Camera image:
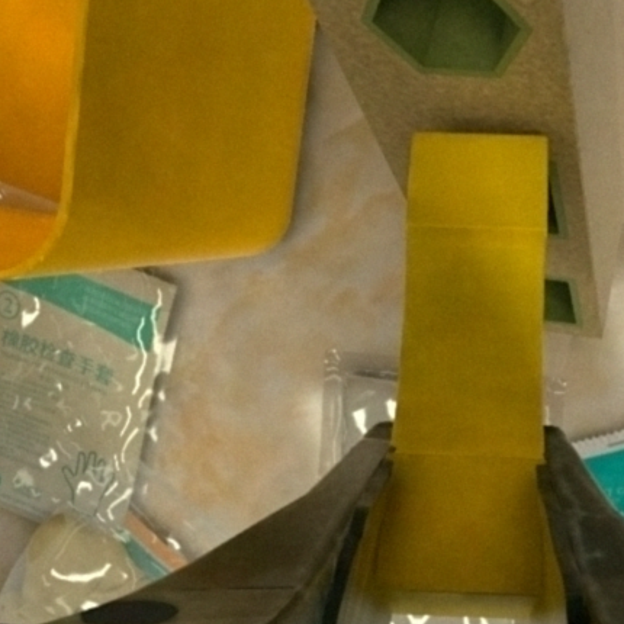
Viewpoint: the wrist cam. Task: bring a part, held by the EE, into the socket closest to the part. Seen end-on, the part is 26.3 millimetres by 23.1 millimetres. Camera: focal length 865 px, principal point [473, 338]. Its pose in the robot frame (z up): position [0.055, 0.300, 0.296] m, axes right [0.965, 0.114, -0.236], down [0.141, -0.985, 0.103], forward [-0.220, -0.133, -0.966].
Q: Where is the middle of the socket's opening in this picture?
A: [496, 197]
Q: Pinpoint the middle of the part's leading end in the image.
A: [479, 176]
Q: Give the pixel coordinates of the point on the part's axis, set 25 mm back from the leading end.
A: [474, 297]
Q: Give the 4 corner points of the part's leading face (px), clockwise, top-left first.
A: [412, 129], [547, 133], [537, 217], [421, 213]
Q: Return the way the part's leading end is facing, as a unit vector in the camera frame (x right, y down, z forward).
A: [0.04, -0.91, 0.42]
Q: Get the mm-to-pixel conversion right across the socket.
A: 4.9
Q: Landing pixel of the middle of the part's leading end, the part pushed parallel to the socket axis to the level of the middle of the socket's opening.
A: [486, 149]
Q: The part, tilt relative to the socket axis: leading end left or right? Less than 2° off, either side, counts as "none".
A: Left
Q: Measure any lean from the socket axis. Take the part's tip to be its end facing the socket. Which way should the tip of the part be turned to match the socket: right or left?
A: Right
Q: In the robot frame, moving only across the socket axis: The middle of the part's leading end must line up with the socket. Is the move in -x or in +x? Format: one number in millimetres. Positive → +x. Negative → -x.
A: 0
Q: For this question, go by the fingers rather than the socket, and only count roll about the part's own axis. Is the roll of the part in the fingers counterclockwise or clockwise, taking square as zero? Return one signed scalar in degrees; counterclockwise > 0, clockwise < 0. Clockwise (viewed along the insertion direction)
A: 0
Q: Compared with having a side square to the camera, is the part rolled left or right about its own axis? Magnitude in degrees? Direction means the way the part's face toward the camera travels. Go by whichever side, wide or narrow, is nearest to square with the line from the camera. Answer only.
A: 1° left
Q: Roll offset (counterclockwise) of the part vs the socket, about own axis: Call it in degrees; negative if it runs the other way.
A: -10
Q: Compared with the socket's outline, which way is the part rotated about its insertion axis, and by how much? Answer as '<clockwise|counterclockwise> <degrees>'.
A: clockwise 10
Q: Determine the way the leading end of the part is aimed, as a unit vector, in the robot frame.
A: [-0.18, 0.84, -0.51]
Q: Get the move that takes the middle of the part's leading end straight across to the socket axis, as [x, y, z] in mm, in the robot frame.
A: [-0.4, -8.2, -15.7]
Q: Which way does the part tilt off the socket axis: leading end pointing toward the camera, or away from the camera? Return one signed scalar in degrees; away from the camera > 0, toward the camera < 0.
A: 6
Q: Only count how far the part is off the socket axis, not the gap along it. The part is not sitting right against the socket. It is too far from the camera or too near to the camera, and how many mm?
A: Too near to the camera, by 17 mm.
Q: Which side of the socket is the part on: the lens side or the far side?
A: the lens side
